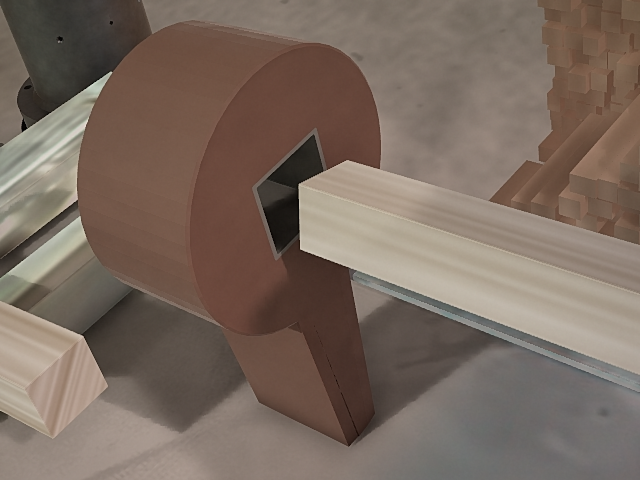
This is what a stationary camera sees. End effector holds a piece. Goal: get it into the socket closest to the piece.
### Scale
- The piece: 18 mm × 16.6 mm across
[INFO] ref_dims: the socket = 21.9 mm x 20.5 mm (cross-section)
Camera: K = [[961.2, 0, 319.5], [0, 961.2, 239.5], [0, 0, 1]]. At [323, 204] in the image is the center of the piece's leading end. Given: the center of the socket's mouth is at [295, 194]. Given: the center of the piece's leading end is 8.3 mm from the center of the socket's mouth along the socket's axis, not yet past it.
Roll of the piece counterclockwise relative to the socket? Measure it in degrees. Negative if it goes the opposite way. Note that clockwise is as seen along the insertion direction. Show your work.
Across its leading end, its midline runs from [323, 171] to [323, 235]
Matched to the socket, that would run from [316, 176] to [330, 230]
So it's rolled about 18° clockwise
Final answer: -18

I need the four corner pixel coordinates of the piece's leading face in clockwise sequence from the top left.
[297, 183], [347, 159], [347, 222], [299, 250]

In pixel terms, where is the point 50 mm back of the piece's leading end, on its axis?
[515, 267]

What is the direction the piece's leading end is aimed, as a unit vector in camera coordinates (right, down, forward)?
[-0.78, -0.28, 0.56]

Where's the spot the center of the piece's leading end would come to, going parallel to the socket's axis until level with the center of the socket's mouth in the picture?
[296, 195]

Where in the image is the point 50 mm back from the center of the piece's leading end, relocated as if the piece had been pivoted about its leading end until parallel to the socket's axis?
[516, 265]

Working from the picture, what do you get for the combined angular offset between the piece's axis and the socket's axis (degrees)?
0°
